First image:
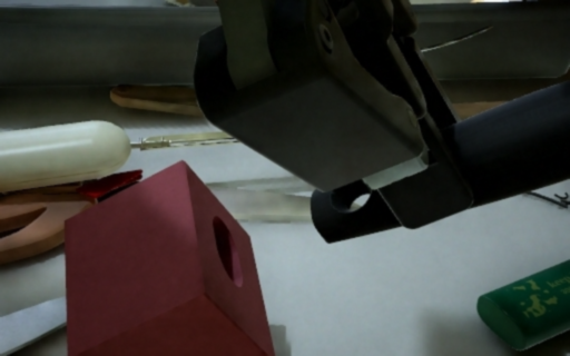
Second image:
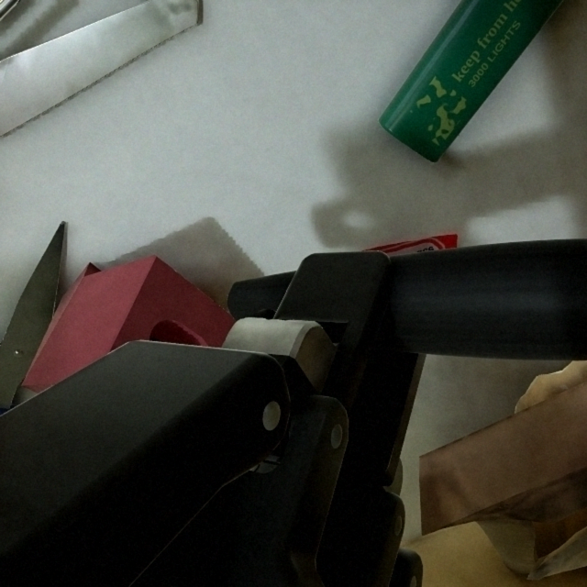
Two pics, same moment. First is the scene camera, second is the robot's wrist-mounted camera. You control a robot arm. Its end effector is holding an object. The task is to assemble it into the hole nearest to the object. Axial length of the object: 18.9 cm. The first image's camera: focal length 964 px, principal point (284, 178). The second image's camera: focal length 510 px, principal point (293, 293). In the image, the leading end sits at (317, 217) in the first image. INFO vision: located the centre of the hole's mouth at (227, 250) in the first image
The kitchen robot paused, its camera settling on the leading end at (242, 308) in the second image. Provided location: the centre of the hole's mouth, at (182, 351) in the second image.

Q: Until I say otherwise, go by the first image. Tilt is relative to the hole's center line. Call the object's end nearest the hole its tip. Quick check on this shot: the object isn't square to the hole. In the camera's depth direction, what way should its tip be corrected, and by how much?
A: Toward the camera, 7°
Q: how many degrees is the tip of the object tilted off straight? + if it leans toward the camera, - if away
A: -7°
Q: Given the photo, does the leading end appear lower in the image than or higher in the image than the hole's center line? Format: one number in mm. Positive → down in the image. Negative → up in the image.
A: 2.8
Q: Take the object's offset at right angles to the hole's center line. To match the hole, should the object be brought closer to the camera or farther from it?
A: Closer
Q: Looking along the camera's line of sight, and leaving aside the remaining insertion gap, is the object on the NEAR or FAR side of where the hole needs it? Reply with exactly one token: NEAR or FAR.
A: FAR
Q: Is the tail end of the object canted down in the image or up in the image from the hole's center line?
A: Down
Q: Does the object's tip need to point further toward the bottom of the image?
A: Yes
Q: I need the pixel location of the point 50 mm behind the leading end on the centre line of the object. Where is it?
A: (472, 162)
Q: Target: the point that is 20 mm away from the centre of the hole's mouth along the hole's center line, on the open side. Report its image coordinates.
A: (285, 222)
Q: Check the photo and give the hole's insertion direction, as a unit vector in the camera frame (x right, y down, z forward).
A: [-0.88, 0.44, 0.20]
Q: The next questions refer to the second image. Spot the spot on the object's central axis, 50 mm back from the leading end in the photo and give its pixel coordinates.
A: (414, 304)
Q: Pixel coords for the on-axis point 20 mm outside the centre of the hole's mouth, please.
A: (226, 346)
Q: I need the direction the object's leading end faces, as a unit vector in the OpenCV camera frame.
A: [-0.85, 0.03, 0.53]
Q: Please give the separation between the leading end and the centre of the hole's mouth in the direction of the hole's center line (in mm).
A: 27.3 mm
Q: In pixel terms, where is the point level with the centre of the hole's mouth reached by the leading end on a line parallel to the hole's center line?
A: (181, 318)
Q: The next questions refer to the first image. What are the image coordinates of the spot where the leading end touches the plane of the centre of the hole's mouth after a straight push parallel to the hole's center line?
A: (239, 254)
